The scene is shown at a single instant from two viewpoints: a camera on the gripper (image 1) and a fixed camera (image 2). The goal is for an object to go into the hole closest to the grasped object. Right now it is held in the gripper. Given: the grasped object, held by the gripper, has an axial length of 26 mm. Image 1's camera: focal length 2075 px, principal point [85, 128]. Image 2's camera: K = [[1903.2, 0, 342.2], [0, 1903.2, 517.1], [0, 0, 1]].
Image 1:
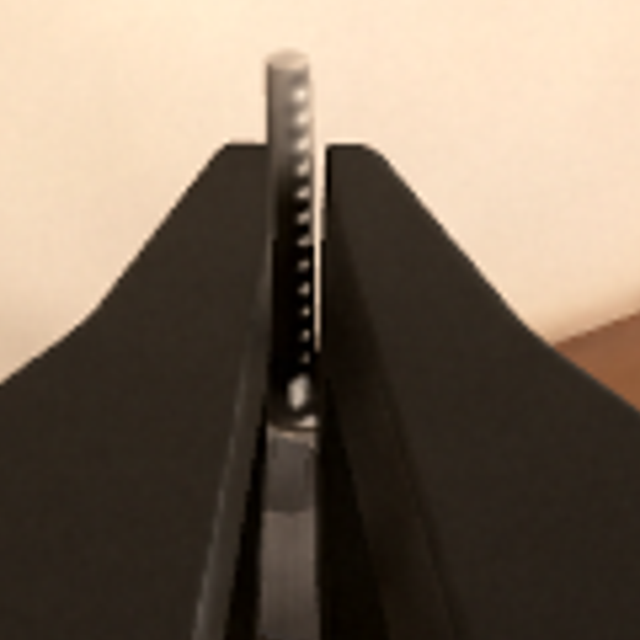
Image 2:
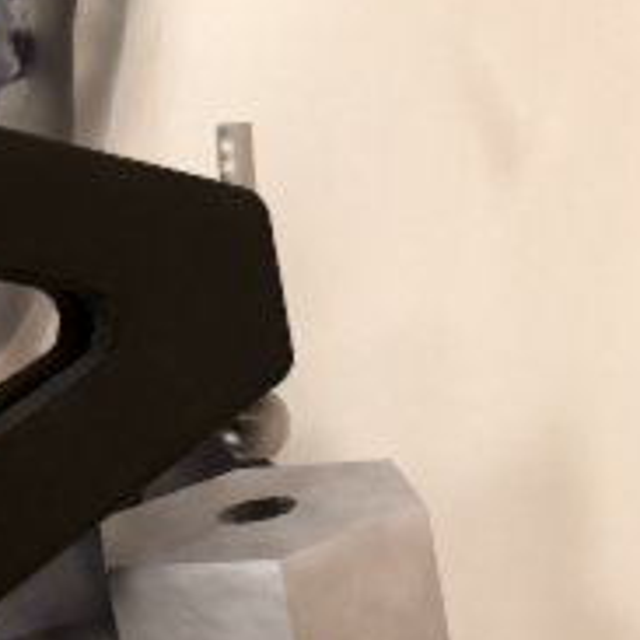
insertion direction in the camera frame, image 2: [0.17, 0.94, 0.28]
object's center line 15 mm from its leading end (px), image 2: [245, 266]
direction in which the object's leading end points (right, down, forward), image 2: [0.05, 0.99, 0.13]
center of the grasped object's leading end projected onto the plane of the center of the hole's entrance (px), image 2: [266, 508]
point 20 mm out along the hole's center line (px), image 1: [314, 245]
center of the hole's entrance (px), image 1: [283, 475]
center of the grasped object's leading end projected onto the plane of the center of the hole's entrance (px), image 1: [287, 467]
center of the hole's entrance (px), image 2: [256, 510]
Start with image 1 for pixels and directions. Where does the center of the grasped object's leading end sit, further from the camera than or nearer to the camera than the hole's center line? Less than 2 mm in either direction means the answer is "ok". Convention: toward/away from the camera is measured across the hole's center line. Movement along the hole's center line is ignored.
ok
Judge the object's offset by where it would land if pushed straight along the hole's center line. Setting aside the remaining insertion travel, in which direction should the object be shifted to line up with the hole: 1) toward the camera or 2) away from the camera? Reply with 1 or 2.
1
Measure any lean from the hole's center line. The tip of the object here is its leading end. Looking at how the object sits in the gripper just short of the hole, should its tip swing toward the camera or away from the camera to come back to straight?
Its tip should swing 9° away from the camera.
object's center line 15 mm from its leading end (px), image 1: [294, 220]
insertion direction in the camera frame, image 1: [-0.04, 0.79, 0.61]
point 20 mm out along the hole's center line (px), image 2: [209, 264]
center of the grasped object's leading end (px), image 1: [293, 421]
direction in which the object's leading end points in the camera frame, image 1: [0.04, 0.89, 0.46]
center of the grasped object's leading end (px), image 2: [256, 456]
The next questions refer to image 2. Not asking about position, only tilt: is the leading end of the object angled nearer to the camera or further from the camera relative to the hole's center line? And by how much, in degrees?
nearer, 9°
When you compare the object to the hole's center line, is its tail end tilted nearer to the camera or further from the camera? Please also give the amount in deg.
further, 9°
